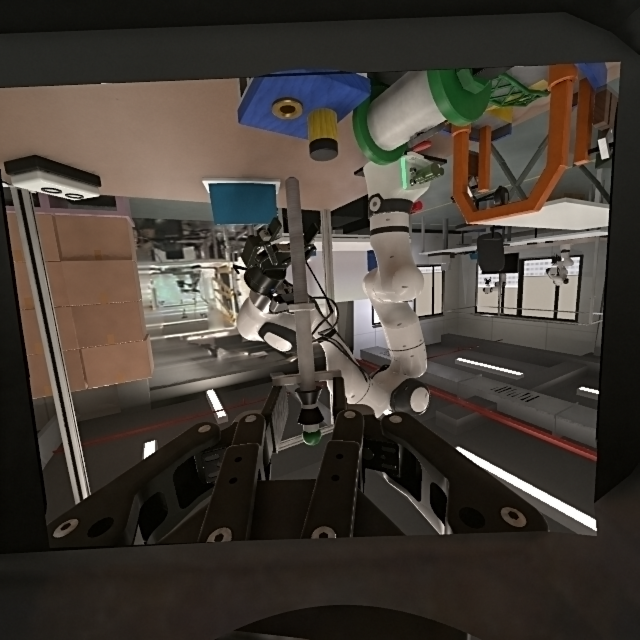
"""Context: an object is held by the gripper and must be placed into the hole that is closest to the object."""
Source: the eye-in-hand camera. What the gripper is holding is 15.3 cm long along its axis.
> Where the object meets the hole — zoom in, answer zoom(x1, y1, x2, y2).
zoom(190, 40, 380, 230)
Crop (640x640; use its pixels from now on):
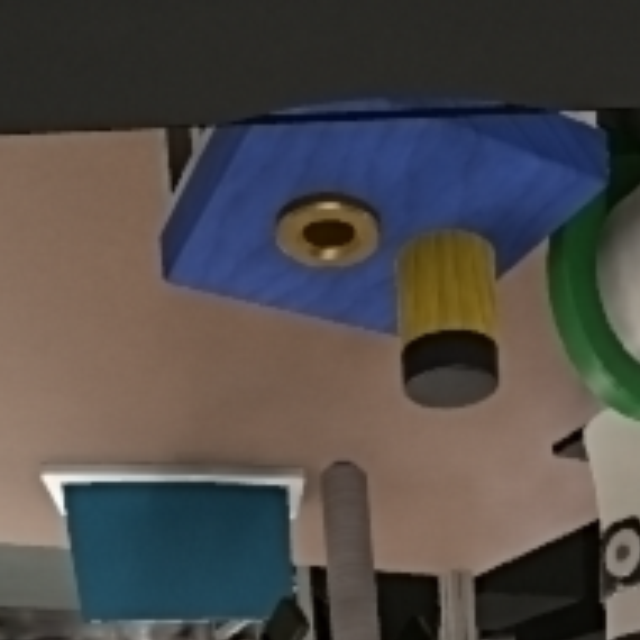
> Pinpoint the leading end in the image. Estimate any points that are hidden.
x=342, y=466
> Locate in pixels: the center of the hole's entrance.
x=329, y=239
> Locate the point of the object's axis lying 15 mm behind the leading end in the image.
x=349, y=554
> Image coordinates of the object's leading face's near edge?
x=341, y=455
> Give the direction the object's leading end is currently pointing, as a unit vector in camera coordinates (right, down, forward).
[-0.08, -1.00, 0.00]
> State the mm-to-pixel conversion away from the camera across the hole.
3.7
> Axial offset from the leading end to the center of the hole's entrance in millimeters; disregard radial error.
33.0 mm
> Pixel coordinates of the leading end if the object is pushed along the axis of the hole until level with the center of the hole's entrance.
x=328, y=254
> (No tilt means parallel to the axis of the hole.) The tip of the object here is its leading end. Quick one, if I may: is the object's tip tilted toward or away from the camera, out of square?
Away
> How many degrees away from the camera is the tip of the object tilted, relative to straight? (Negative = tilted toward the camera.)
8°
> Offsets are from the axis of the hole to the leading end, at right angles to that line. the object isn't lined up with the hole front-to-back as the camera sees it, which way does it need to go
forward, toward the camera
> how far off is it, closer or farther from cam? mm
farther, 4.1 mm
